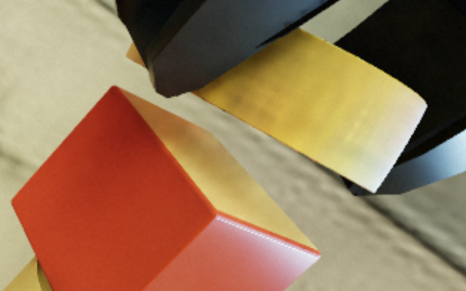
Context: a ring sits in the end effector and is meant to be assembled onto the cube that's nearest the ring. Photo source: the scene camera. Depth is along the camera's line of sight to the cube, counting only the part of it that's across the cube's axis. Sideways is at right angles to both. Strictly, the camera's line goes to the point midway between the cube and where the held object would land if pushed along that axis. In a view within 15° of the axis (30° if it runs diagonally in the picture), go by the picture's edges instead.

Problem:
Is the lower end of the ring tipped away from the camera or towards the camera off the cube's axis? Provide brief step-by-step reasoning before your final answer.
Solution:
If it were straight, the ring would be seen about 81° from end-on
It's seen about 90° from end-on
Its top leans 90 - 81 = 9° away from the camera, so its lower end points towards the camera
So: towards
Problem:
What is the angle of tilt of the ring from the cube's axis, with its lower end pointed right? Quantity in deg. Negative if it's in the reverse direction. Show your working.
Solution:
Lower end at (238, 118)
10 mm back along its center line: (269, 66)
If it were straight, that would be at (282, 74)
The difference has a component of 15.0 px left
At about 6.87 px/mm, that's 15.0 / 6.87 = 2.2 mm
Its top leans asin(2.2 / 10) = 13° that way, so its lower end points right
So: 13
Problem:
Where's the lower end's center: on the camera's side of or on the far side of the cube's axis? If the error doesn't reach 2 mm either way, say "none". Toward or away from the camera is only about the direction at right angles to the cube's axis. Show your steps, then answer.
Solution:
Lower end at (238, 118), cube at (213, 164)
Gap along the axis ≈ 8.3 mm
Pushed straight on, it lands at (204, 154)
Its miss has a component of 1.4 px away from the camera
Scale that way ≈ 1.34 px/mm
Offset = 1.4 / 1.34 = 1.0 mm
So: none
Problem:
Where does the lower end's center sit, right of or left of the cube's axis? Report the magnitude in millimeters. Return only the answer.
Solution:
2.1 mm left
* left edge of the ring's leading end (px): (126, 57)
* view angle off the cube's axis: 77°
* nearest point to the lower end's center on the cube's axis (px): (249, 129)
